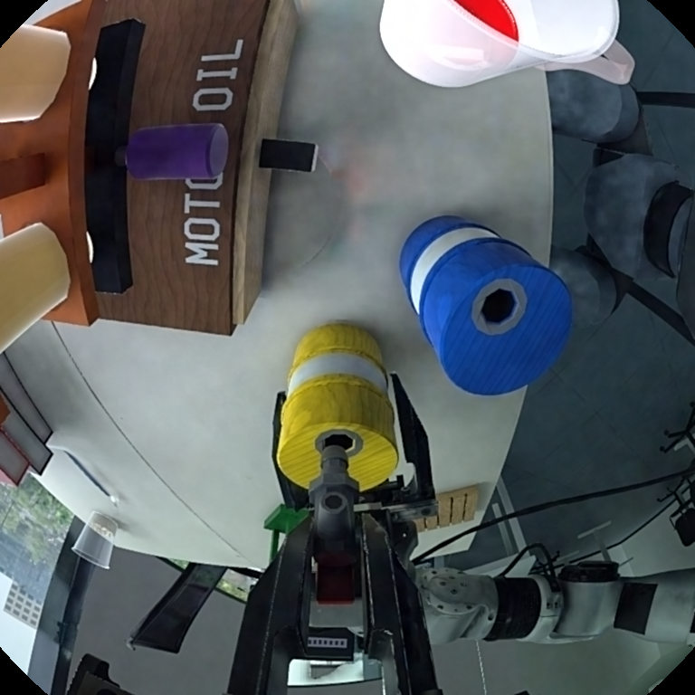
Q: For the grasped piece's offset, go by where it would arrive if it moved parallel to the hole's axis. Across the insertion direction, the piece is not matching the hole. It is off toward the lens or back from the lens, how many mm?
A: Toward the lens, 3 mm.
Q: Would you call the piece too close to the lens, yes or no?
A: Yes
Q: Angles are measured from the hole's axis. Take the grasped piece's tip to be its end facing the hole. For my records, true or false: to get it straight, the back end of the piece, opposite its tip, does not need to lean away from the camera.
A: False
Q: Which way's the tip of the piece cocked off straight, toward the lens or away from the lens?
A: Away
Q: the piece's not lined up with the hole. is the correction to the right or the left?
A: to the right
